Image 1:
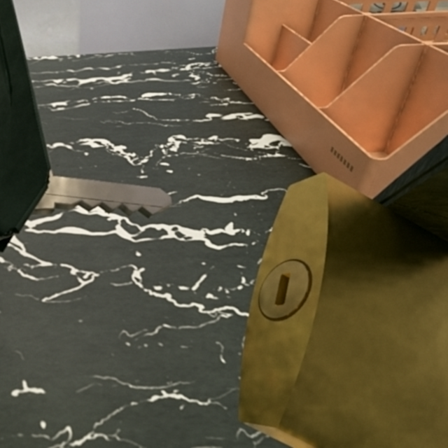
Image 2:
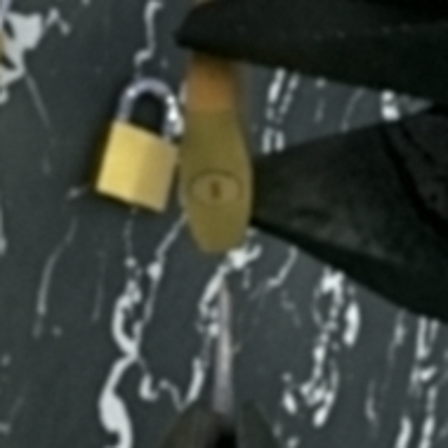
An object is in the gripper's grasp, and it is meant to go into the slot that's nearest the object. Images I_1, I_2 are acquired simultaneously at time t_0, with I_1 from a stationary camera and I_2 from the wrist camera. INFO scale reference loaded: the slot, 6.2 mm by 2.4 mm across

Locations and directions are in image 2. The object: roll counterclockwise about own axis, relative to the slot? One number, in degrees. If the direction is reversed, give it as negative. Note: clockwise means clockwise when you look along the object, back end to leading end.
12

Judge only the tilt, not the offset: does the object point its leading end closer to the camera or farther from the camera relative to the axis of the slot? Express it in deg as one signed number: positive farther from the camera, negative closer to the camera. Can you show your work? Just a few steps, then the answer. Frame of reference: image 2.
If it were straight, the object would be seen about 56° from end-on
It's seen about 78° from end-on
Its back end leans 78 - 56 = 22° farther from the camera, so its leading end points closer to the camera
Answer: -22

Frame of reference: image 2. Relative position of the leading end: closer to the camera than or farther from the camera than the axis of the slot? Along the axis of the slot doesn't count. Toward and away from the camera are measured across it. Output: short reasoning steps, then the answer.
Image 2: leading end at (224, 280), slot at (215, 189)
Image 1: leading end at (168, 201), slot at (282, 289)
Let g be the gap along the axis, d the offset away from image 2's camera, and s the offset to the right in image 2
s ≈ 2.6 mm
In image 2 it looks 17.8 mm out along the axis: 0.76 g + 0.65 d - 0.01 s = 17.8
In image 1 it looks 20.8 mm out along the axis: 0.81 g - 0.23 d - 0.54 s = 20.8
Solving: g = 26.4 mm, d = -3.5 mm
Answer: closer

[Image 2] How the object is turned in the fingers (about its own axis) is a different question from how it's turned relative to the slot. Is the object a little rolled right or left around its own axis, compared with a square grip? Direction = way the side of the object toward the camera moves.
left
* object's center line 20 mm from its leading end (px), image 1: (56, 189)
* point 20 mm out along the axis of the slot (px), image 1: (186, 239)
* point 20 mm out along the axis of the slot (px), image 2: (212, 263)
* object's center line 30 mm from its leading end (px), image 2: (222, 439)
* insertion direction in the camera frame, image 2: [0.01, -0.79, 0.62]
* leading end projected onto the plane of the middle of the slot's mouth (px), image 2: (227, 179)
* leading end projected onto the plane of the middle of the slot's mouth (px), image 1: (298, 269)

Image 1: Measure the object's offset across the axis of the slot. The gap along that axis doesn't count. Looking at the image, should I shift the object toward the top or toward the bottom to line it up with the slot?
Shift it toward the bottom of the image.

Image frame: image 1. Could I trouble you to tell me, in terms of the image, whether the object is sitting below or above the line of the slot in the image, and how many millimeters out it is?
Above, 4.3 mm

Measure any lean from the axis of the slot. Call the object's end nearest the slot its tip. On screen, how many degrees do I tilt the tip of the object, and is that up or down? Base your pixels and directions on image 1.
19°, down

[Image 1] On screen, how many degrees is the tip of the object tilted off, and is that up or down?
19°, up
